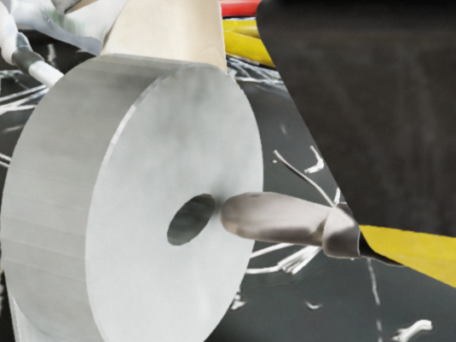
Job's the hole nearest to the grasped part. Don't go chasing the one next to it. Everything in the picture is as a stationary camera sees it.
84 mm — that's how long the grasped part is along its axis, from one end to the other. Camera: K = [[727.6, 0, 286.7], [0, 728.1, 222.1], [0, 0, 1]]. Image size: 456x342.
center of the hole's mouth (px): (191, 219)
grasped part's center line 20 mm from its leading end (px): (303, 223)
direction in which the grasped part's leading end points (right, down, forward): [-0.90, -0.17, 0.41]
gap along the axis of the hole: 2 mm
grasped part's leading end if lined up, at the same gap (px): (201, 221)
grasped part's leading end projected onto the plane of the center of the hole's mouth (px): (214, 206)
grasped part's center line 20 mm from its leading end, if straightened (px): (303, 225)

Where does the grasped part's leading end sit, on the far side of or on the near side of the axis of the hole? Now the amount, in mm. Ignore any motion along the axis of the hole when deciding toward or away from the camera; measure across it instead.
far side, 9 mm

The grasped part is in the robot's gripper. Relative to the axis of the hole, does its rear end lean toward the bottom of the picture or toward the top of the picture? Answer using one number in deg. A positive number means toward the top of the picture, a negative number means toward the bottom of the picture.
1

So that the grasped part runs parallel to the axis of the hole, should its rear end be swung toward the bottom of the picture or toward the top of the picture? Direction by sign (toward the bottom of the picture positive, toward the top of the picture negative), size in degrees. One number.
1

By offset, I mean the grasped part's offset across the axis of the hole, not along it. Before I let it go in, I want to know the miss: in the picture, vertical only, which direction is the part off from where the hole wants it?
Up

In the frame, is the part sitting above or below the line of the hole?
Above
